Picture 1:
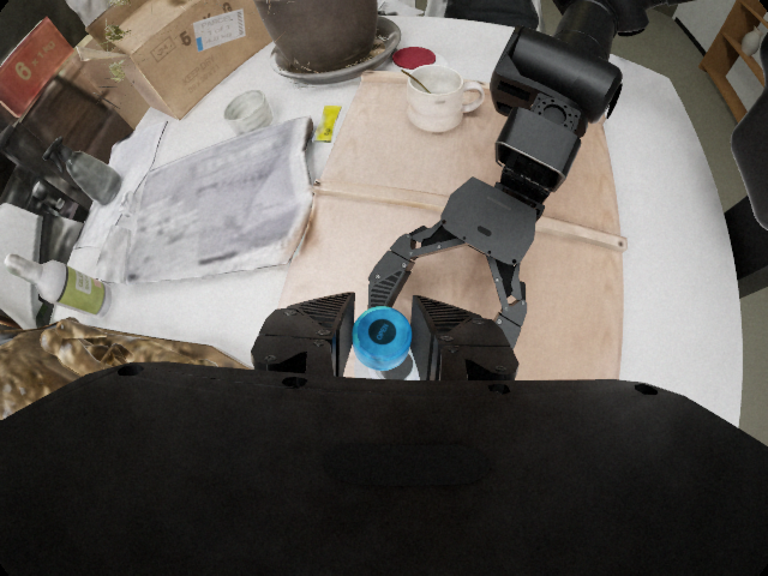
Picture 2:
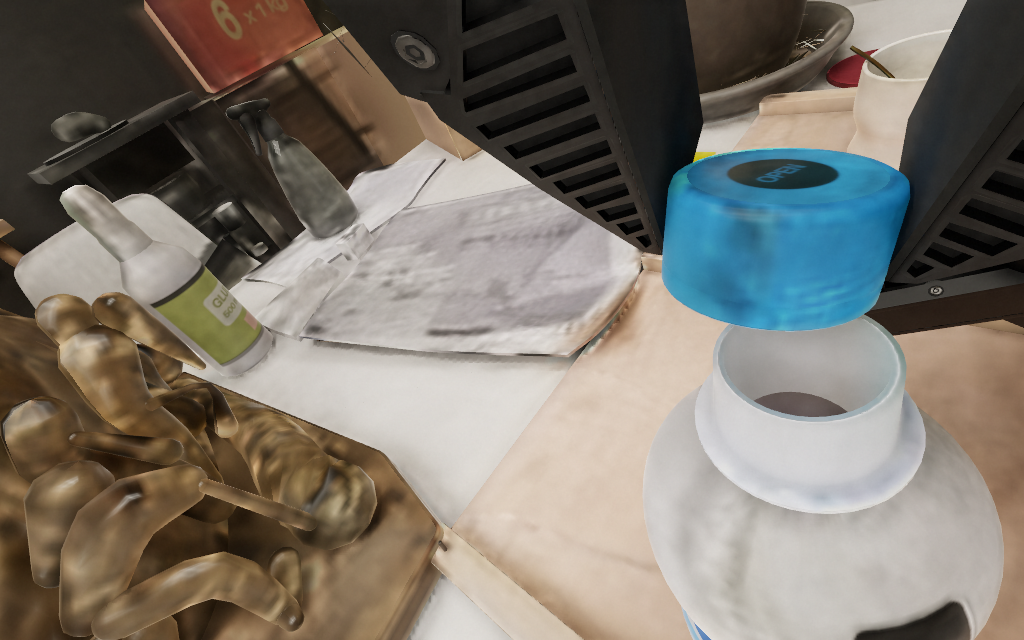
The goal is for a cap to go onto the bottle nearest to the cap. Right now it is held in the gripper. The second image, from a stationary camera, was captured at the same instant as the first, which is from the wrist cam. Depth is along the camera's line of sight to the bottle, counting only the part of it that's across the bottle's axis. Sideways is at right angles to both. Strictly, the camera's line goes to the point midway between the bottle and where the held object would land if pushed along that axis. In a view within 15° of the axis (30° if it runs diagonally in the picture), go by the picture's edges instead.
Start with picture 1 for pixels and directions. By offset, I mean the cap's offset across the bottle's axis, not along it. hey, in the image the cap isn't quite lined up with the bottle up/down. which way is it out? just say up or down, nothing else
up
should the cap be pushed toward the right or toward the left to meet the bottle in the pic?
toward the right
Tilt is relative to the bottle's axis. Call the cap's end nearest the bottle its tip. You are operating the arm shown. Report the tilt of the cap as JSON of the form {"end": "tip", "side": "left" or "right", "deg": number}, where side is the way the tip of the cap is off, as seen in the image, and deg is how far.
{"end": "tip", "side": "left", "deg": 8}
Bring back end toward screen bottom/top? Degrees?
Toward screen bottom, 14°
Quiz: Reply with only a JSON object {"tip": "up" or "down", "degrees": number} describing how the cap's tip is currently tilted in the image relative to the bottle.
{"tip": "down", "degrees": 14}
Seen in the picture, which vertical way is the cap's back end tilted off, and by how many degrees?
Up, 14°
